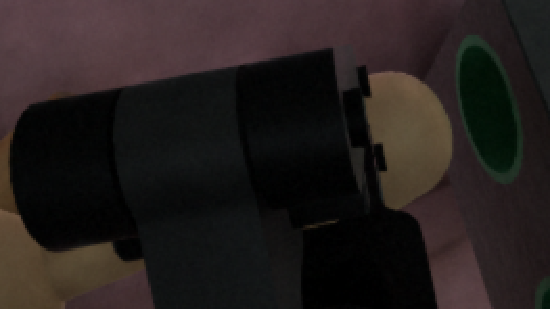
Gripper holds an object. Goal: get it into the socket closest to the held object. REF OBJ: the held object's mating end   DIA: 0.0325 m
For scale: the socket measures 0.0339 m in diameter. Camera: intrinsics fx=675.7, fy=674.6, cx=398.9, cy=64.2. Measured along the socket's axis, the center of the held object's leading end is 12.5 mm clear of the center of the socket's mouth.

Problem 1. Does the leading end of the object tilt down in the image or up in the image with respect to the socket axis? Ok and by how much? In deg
up, 7 degrees
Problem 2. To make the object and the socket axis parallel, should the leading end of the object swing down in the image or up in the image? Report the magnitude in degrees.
down, 7 degrees
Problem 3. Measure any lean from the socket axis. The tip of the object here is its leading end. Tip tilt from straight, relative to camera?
2° away from the camera.
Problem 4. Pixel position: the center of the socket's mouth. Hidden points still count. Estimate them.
(485, 109)
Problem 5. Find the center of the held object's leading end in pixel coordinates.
(440, 117)
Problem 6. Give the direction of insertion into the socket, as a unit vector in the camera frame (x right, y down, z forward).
[0.94, -0.20, 0.27]
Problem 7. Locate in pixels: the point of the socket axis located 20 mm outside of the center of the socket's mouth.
(413, 127)
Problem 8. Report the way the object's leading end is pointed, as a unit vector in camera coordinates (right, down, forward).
[0.90, -0.32, 0.31]
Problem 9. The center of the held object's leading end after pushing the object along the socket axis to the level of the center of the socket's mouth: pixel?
(485, 106)
